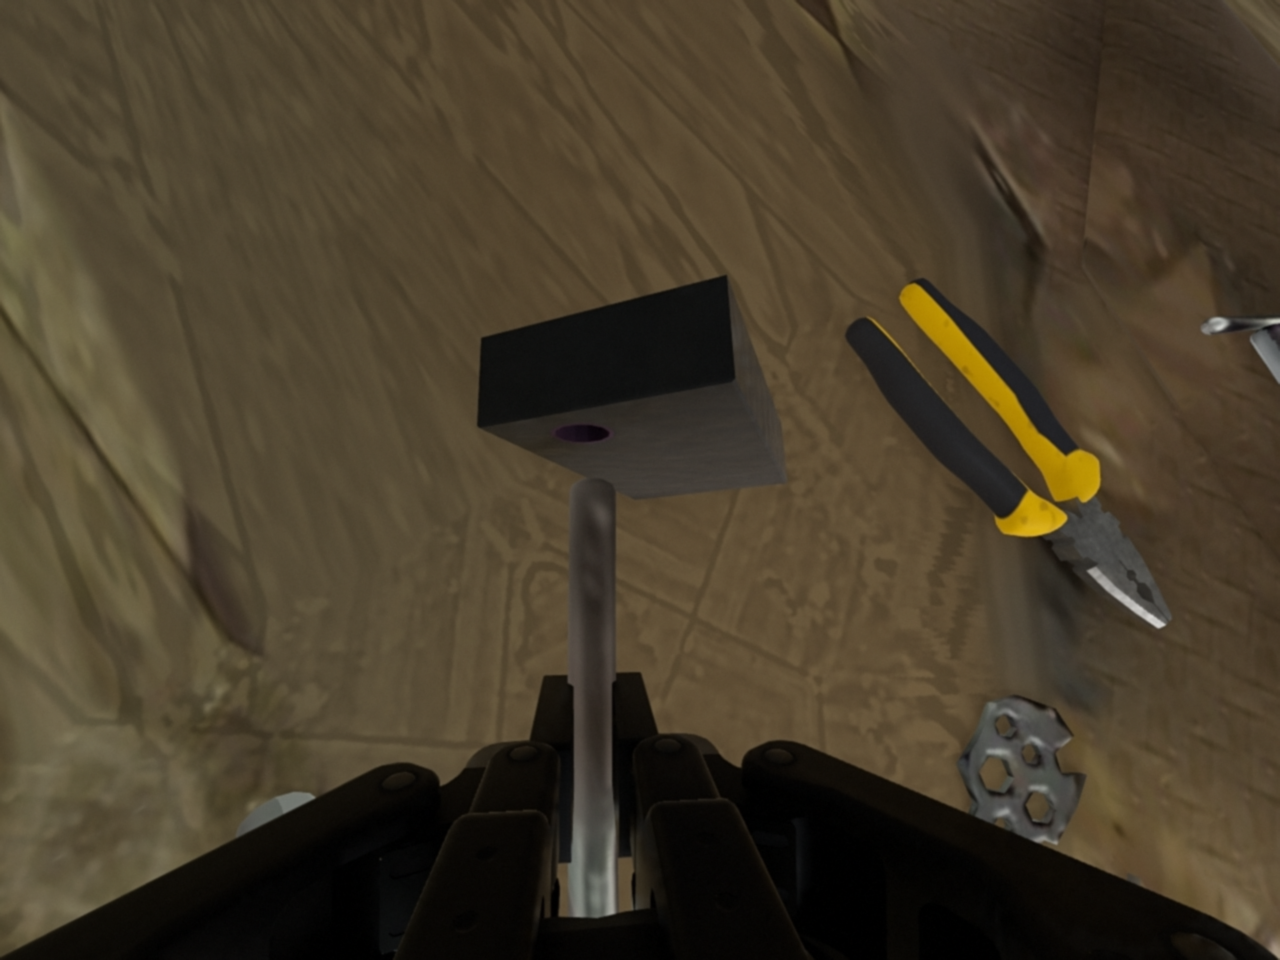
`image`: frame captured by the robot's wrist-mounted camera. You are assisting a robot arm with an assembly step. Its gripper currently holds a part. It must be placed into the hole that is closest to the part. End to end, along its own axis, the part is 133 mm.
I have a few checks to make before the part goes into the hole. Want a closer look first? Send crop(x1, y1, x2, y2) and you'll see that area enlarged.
crop(460, 410, 760, 710)
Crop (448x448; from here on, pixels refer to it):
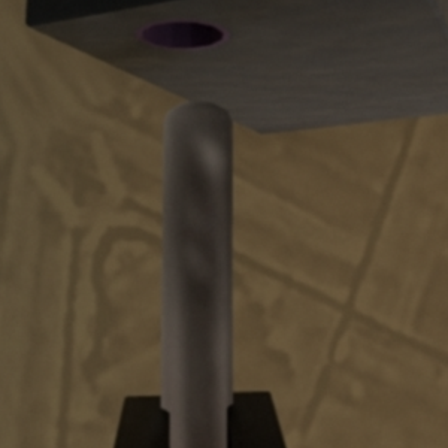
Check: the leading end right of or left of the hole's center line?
right
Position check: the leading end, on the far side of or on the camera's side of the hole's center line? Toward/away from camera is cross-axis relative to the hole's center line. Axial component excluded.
far side
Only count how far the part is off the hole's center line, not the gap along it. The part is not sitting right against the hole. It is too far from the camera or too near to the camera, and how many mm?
Too far from the camera, by 2.6 mm.
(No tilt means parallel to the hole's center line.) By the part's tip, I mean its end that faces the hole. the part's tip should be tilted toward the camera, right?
no
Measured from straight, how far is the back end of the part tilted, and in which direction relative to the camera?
7°, away from the camera
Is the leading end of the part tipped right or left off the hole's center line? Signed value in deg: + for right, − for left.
0
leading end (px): (197, 101)
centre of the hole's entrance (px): (182, 35)
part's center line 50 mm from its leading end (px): (199, 397)
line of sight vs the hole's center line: 71 degrees
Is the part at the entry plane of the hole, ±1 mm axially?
no
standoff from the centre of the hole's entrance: 11.1 mm
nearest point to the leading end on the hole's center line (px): (183, 97)
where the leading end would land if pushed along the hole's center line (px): (196, 40)
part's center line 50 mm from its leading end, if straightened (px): (200, 404)
